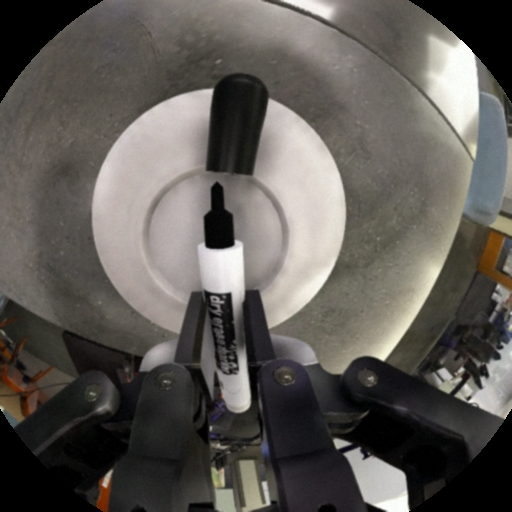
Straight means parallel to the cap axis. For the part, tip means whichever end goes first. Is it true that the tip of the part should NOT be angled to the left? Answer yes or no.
yes

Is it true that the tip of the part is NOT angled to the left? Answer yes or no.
no

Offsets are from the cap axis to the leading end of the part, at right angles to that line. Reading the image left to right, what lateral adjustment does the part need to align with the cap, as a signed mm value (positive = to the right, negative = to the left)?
+3.8 mm

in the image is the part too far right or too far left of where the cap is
too far left

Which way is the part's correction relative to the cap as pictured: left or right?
Right
